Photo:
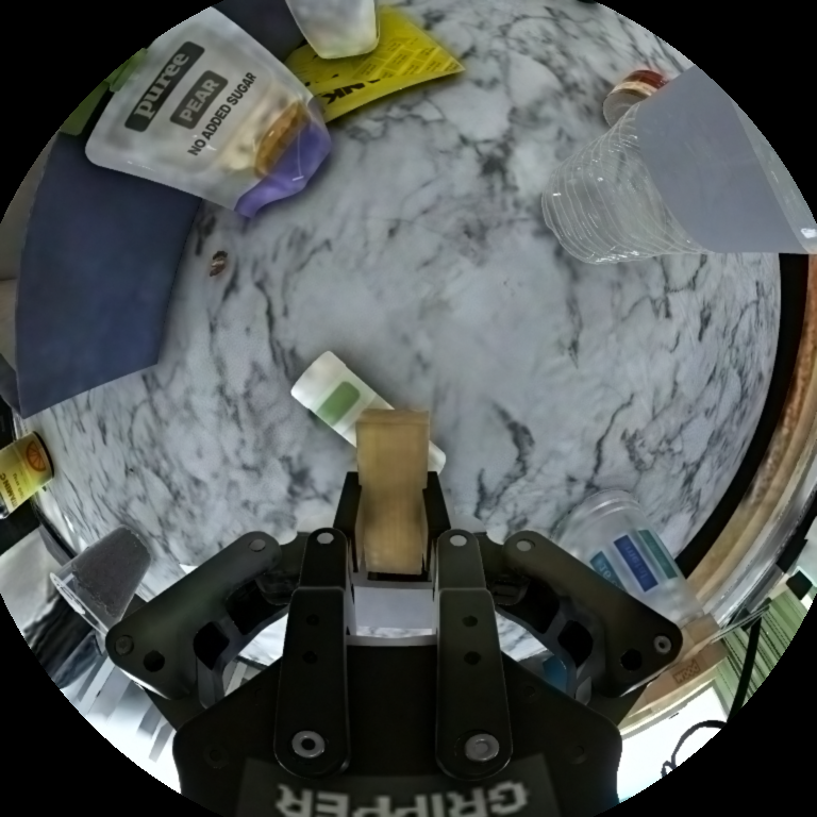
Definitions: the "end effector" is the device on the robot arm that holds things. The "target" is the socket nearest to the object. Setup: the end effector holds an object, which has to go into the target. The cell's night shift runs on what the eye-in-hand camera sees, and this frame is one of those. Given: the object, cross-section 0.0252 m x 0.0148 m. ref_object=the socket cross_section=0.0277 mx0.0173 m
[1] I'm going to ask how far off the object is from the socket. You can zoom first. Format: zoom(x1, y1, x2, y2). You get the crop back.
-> zoom(310, 380, 540, 610)
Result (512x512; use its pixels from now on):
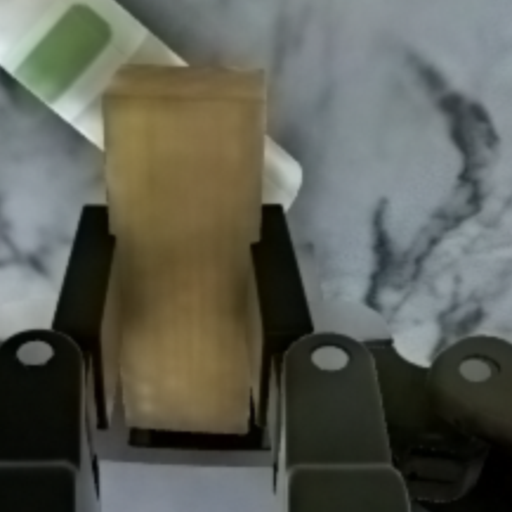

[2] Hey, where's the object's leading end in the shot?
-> [189, 407]

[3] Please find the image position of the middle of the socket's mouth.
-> [203, 416]

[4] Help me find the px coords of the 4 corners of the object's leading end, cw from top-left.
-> [136, 379], [248, 386], [247, 435], [125, 427]

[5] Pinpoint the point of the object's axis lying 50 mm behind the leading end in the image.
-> [187, 212]

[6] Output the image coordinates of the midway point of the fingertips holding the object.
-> [184, 251]

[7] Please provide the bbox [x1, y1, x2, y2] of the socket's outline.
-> [135, 386, 269, 447]

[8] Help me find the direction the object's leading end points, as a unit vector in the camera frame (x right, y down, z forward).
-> [-0.02, 0.94, 0.33]

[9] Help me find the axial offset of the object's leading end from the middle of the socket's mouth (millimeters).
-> 3 mm

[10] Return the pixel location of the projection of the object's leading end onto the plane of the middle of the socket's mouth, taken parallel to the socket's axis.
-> [189, 416]

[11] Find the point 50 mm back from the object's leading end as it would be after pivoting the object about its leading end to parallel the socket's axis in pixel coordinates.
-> [184, 212]

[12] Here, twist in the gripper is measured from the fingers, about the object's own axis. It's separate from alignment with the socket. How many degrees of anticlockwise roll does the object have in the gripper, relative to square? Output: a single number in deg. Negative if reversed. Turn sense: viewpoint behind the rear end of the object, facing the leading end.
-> -5.1

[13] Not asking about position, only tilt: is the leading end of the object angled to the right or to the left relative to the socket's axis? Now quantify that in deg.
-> Left, 0.6°

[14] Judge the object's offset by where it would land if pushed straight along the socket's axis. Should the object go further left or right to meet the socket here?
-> right
